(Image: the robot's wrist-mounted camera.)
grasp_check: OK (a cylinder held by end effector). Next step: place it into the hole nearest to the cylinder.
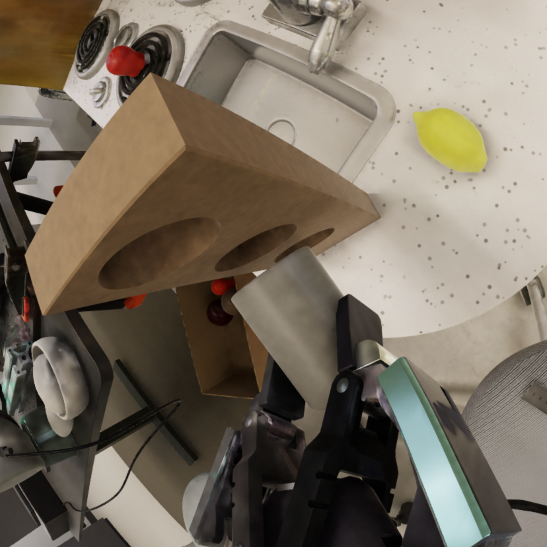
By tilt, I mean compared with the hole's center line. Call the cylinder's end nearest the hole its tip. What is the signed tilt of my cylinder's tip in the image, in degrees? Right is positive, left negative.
-8°
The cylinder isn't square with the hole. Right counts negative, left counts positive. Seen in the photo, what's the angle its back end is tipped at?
-8°
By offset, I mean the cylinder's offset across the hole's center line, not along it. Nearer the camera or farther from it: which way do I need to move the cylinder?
Farther from it.
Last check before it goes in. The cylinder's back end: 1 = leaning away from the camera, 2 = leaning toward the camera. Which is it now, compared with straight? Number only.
1
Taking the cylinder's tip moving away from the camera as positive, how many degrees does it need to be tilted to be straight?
4°
